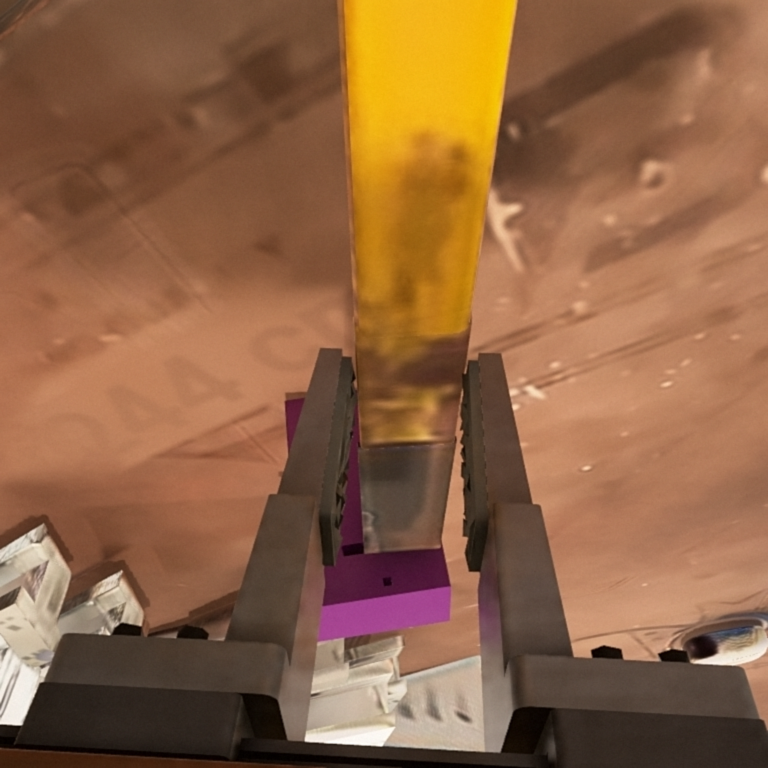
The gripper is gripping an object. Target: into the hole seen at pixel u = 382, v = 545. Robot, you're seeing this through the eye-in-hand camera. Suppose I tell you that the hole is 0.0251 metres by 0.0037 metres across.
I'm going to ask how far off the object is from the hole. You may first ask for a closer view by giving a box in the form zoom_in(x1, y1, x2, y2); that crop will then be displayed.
zoom_in(320, 430, 510, 620)
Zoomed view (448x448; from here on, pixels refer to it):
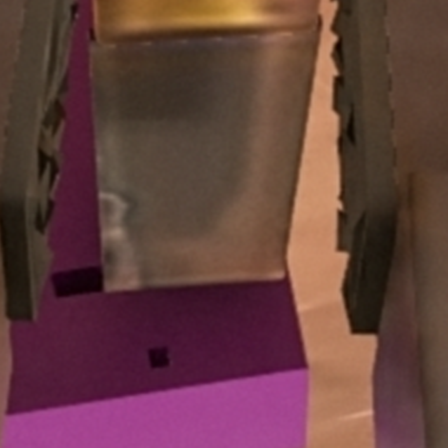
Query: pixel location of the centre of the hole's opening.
(146, 271)
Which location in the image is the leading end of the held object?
(193, 280)
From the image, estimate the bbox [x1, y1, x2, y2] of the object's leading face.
[106, 267, 281, 292]
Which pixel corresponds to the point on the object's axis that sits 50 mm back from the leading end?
(202, 89)
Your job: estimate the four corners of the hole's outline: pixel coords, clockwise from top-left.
(49, 272), (238, 243), (243, 269), (52, 299)
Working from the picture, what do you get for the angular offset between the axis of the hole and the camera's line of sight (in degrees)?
24 degrees
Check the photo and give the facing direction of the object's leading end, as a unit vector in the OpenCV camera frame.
[0.00, 0.58, 0.81]
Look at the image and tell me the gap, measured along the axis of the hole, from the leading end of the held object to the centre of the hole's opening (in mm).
3.9 mm
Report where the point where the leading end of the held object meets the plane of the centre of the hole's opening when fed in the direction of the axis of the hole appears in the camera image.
(195, 292)
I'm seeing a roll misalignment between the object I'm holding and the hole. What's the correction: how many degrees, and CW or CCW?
4° CCW
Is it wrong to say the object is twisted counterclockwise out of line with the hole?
Yes
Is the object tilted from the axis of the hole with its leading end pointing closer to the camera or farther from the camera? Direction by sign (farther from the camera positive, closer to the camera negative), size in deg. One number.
1
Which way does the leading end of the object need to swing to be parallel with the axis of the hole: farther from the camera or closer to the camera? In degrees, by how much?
Closer, 1 degree
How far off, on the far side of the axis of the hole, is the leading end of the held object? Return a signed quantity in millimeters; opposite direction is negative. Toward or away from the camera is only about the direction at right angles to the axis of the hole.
-3.8
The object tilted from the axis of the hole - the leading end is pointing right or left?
Left
